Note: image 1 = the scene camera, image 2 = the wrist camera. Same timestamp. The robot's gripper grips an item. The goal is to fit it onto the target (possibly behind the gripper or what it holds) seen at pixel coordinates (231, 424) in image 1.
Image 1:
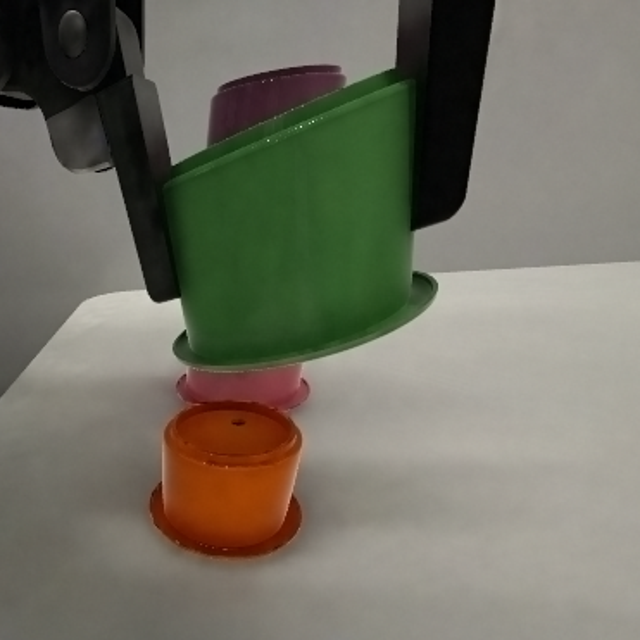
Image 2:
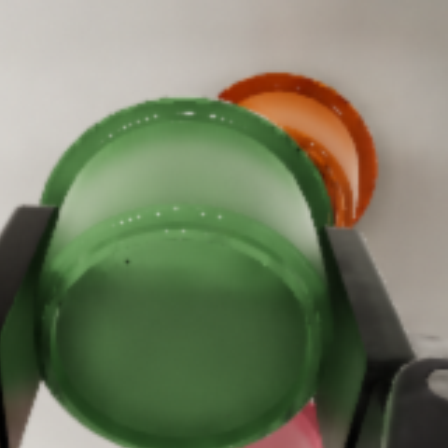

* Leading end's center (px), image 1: [288, 323]
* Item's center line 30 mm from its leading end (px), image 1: [275, 169]
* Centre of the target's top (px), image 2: [263, 213]
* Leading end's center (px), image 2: [185, 239]
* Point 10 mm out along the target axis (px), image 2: [255, 232]
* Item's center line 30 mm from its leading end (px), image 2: [181, 330]
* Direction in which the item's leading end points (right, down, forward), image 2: [0.08, -0.50, 0.86]
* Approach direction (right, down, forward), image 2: [0.32, -0.49, 0.81]
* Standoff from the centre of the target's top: 31.2 mm
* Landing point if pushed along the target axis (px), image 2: [221, 178]
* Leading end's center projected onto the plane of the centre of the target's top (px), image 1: [267, 438]

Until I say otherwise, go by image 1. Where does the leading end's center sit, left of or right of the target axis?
Right

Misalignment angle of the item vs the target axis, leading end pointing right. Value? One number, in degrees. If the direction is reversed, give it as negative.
14.2

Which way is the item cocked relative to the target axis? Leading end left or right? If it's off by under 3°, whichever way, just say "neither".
Right

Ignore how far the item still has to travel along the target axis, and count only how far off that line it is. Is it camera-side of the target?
Yes.

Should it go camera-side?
No.

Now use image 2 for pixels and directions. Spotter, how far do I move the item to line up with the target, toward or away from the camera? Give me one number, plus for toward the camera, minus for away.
-3.2 mm

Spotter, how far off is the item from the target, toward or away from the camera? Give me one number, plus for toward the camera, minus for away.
+3.2 mm
